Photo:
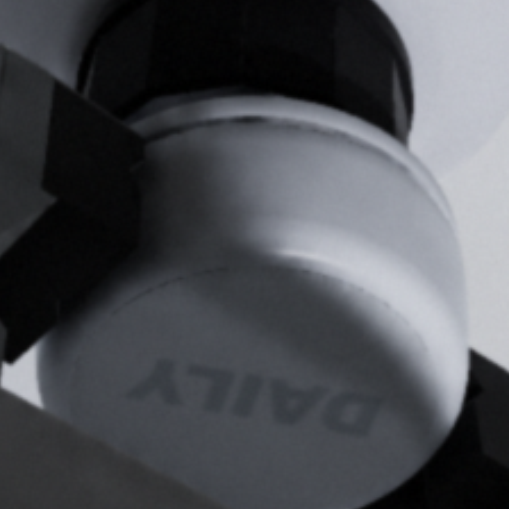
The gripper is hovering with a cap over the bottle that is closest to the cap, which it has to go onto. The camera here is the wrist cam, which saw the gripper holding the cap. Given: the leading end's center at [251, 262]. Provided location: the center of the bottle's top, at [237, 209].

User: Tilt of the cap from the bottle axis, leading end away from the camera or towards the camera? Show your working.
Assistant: If it were straight, the cap would be seen about 46° from end-on
It's seen about 41° from end-on
Its rear end leans 46 - 41 = 5° towards the camera, so its leading end points away from the camera
=> away
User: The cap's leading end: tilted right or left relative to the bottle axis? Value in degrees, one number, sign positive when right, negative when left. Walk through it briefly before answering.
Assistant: Leading end at [251, 262]
10 mm back along its center line: [253, 334]
If it were straight, that would be at [246, 339]
The difference has a component of 6.5 px right
At about 10.85 px/mm, that's 6.5 / 10.85 = 0.6 mm
Its rear end leans asin(0.6 / 10) = 3° that way, so its leading end points left
=> -3
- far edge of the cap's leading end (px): [240, 406]
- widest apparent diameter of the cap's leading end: 417 px
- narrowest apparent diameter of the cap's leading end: 312 px
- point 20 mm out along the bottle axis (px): [224, 360]
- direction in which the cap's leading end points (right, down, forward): [-0.05, -0.67, 0.74]
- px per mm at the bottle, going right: 10.1
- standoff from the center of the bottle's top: 7.1 mm
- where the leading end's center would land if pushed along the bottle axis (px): [255, 211]
